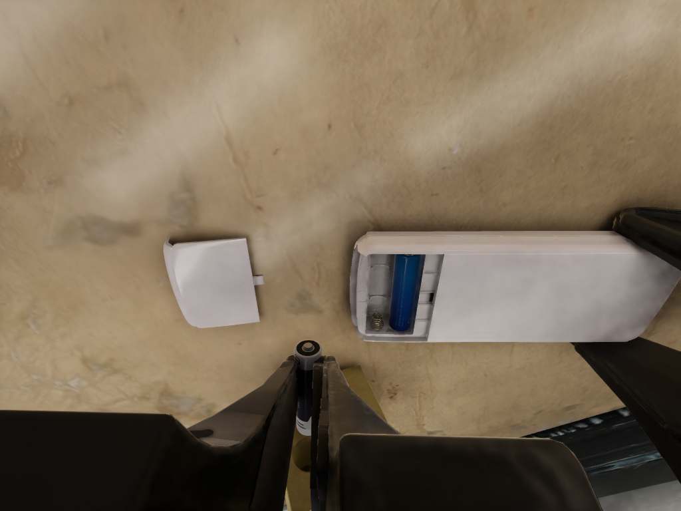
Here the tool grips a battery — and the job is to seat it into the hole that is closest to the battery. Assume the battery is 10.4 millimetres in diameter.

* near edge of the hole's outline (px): [310, 471]
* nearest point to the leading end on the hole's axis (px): [309, 432]
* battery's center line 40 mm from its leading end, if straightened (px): [306, 364]
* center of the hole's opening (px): [310, 453]
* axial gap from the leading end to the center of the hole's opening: 17 mm
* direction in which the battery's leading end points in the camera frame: [-0.03, 0.89, 0.45]
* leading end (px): [308, 425]
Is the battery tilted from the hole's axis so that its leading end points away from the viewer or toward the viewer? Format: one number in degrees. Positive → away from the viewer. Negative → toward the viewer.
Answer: -8
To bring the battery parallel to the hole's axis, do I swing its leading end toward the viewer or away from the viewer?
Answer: away
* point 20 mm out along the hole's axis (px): [309, 428]
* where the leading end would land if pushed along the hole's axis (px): [309, 447]
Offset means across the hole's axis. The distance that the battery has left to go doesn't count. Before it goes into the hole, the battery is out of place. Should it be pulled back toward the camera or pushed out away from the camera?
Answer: Pulled back
